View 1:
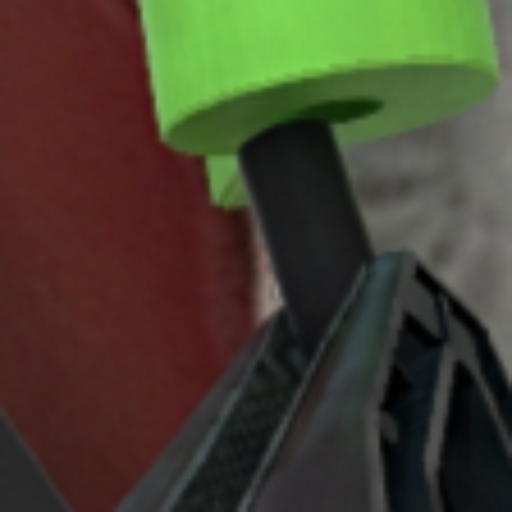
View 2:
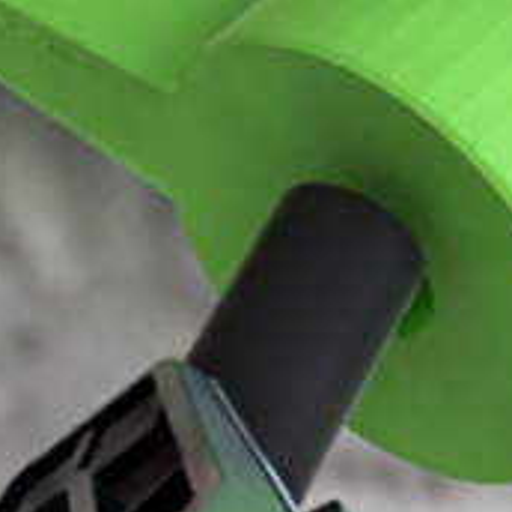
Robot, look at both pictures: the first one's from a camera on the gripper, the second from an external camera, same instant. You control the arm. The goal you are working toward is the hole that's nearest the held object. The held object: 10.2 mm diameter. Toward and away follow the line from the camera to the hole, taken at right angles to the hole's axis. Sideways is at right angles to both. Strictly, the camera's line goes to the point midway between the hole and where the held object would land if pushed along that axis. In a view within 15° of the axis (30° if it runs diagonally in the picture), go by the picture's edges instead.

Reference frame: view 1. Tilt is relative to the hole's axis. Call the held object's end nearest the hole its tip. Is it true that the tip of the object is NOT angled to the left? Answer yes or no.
no
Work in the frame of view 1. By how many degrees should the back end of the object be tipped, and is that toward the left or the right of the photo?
8.3°, toward the left.
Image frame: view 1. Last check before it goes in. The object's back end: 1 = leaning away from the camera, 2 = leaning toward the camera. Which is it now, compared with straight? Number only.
2
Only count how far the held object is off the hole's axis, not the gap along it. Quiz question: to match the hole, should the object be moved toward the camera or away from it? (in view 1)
Away from it
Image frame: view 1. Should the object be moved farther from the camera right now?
Yes
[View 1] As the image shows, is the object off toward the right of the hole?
No
